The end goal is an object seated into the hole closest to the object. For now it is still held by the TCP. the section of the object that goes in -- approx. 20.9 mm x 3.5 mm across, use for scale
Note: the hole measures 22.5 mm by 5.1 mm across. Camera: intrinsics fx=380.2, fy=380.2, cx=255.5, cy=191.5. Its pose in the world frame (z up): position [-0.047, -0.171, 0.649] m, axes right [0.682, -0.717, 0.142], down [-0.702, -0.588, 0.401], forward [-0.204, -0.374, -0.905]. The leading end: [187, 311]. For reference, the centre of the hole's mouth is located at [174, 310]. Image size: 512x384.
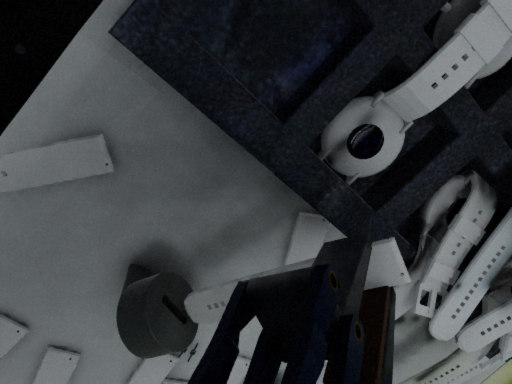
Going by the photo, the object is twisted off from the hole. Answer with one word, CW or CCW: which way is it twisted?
CW
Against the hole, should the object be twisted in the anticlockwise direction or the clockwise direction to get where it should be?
anticlockwise
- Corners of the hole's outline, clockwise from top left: [164, 293], [187, 318], [184, 326], [161, 300]
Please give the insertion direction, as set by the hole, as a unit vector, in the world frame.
[-0.90, 0.26, -0.35]
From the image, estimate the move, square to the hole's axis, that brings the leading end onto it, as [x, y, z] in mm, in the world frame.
[0.7, 5.0, 1.8]
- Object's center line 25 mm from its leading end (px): [223, 302]
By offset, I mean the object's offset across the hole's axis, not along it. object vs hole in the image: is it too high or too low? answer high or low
low
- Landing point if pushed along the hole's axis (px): [181, 312]
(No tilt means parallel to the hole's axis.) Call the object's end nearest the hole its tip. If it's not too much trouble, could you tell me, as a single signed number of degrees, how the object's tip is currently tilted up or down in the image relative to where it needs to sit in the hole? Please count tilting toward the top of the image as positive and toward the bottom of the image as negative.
+2°
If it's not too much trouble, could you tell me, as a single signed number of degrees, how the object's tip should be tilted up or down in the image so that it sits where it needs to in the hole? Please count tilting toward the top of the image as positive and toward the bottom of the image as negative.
-2°
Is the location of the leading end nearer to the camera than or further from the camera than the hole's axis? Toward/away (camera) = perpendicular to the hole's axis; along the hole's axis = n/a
Further
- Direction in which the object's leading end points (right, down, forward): [-0.85, 0.32, 0.42]
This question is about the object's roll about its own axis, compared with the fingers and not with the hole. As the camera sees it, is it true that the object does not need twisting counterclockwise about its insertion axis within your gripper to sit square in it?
No
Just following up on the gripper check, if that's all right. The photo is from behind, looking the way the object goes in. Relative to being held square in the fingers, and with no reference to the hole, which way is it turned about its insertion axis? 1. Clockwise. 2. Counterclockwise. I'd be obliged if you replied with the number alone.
1
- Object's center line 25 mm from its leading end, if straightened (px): [223, 301]
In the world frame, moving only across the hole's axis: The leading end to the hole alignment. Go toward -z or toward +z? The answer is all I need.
+z
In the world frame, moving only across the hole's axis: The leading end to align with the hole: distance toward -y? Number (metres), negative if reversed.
-0.0050
